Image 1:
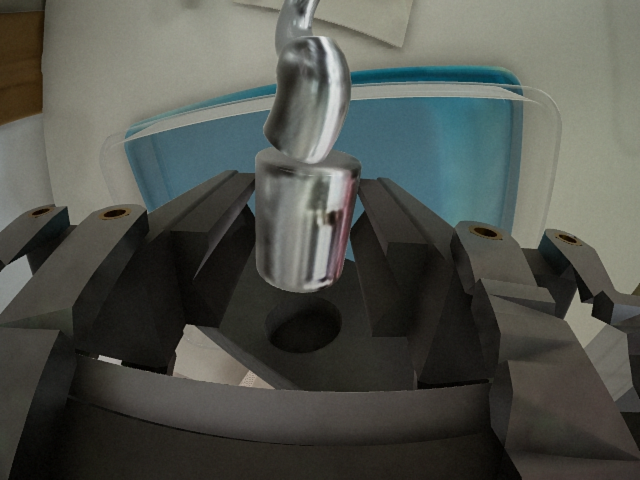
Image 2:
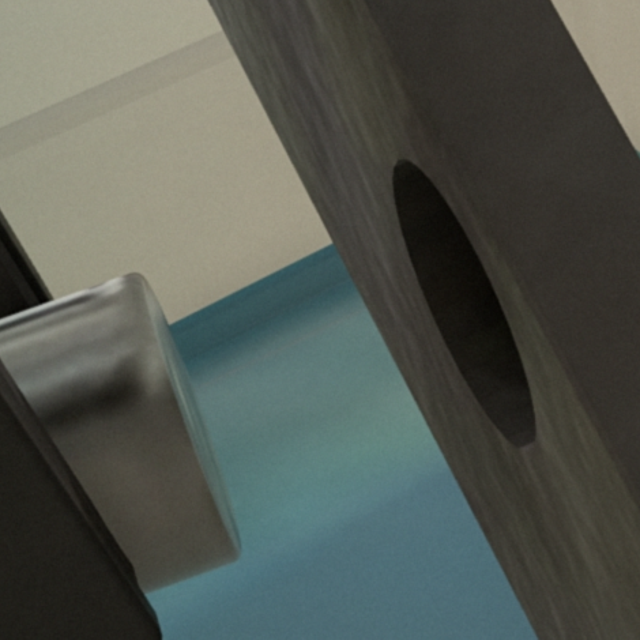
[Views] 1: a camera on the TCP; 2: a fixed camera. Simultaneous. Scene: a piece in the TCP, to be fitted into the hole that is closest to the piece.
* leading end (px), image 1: (299, 265)
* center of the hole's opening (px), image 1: (302, 322)
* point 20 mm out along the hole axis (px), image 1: (296, 286)
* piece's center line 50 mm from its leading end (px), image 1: (312, 124)
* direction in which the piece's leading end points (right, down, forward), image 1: [-0.11, 0.86, 0.50]
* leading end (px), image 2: (193, 414)
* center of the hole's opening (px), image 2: (462, 305)
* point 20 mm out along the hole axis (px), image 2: (286, 383)
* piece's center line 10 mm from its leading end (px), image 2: (99, 447)
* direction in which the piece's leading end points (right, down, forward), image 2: [0.94, -0.33, 0.06]
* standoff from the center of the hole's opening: 29.6 mm
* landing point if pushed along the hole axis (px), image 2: (454, 297)
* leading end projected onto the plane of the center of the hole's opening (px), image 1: (308, 321)
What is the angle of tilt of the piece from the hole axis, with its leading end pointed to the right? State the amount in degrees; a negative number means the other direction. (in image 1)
-11
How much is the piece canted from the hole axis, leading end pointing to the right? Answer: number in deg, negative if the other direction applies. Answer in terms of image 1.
-11
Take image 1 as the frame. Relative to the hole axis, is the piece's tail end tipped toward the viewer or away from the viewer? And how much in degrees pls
0°
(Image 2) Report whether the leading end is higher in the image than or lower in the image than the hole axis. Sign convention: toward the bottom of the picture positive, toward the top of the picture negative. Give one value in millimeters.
-1.0
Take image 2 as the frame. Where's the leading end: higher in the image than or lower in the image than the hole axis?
higher
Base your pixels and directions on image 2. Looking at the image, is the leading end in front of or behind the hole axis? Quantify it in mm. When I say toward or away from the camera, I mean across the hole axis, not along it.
behind, 2.1 mm
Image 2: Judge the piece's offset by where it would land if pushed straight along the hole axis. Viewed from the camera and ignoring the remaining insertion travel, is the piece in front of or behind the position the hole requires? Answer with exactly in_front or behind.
behind
